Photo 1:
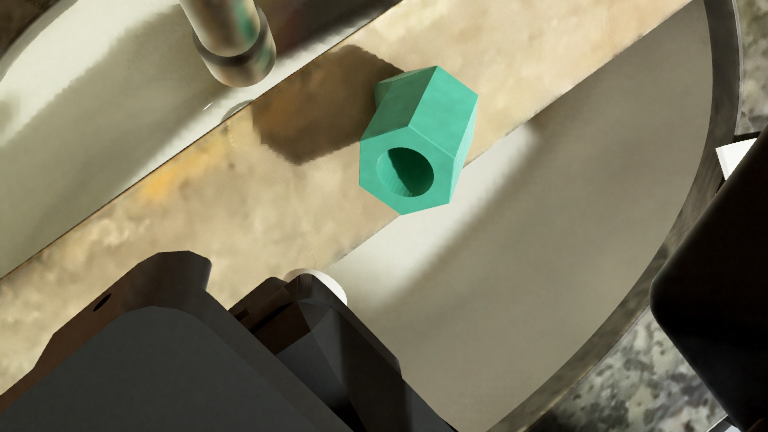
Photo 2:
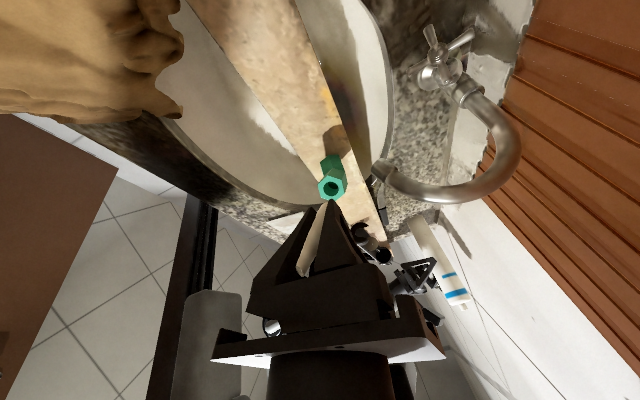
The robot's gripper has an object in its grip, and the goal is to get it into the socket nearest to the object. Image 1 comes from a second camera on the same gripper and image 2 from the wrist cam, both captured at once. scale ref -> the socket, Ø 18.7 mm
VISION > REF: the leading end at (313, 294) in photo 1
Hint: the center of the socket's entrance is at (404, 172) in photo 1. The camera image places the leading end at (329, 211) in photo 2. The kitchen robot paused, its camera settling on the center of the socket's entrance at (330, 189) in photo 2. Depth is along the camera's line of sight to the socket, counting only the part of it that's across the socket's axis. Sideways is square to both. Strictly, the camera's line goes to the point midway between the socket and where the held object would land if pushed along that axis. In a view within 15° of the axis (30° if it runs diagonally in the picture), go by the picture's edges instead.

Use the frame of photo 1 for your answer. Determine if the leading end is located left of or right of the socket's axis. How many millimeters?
left, 8.0 mm
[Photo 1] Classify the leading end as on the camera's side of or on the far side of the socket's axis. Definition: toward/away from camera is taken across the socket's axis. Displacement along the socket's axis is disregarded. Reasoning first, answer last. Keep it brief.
Photo 1: leading end at (313, 294), socket at (404, 172)
Photo 2: leading end at (329, 211), socket at (330, 189)
Let g be the gap along the axis, d the offset away from photo 1's camera, and s the offset to the right in photo 1
s ≈ -8.0 mm
In photo 1 it looks 35.8 mm out along the axis: 0.6 g + 0.8 d + 0.02 s = 35.8
In photo 2 it looks 7.9 mm across the axis (right is positive): -0.99 d - 0.13 s = 7.9
Solving: g = 69.2 mm, d = -6.9 mm
Answer: camera's side
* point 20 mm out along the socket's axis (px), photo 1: (388, 209)
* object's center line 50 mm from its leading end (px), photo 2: (314, 240)
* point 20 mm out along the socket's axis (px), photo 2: (327, 194)
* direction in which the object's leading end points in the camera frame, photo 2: [0.23, -0.34, 0.91]
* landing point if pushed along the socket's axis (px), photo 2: (339, 187)
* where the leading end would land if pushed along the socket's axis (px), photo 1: (389, 145)
